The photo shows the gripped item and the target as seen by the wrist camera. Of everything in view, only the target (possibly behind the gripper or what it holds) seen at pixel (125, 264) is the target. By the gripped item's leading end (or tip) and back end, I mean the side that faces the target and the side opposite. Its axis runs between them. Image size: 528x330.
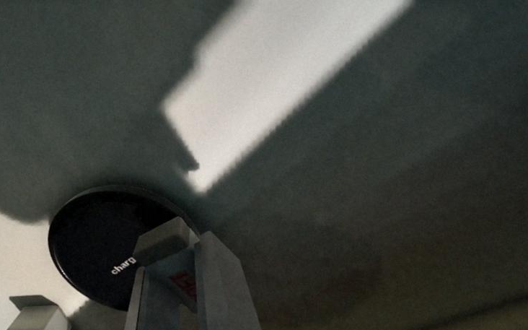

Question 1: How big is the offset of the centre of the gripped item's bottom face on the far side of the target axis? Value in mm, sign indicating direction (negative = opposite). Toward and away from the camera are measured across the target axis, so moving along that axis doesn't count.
-32.1
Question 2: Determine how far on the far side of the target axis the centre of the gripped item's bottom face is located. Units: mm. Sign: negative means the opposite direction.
-32.1
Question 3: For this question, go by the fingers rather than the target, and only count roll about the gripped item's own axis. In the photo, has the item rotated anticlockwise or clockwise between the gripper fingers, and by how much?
It has rotated 3° clockwise between the fingers.
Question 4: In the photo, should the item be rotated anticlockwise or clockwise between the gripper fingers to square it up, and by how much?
It should be rotated 3° anticlockwise between the fingers.
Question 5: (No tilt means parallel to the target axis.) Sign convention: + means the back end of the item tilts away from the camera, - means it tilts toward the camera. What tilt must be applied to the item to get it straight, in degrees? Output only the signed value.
-3
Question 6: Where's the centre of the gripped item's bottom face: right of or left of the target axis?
right
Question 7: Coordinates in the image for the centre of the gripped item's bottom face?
(187,259)
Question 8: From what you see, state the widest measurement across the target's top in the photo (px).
163 px
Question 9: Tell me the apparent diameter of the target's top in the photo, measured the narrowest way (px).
116 px
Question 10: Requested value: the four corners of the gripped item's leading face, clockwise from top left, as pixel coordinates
(137,236), (178,213), (232,279), (194,293)
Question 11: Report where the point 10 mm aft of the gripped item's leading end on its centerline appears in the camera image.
(186,278)
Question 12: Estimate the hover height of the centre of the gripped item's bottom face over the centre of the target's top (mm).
19.7 mm
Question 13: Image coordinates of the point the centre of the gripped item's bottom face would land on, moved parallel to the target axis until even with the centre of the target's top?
(189,232)
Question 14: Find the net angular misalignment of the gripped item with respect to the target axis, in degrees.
3°
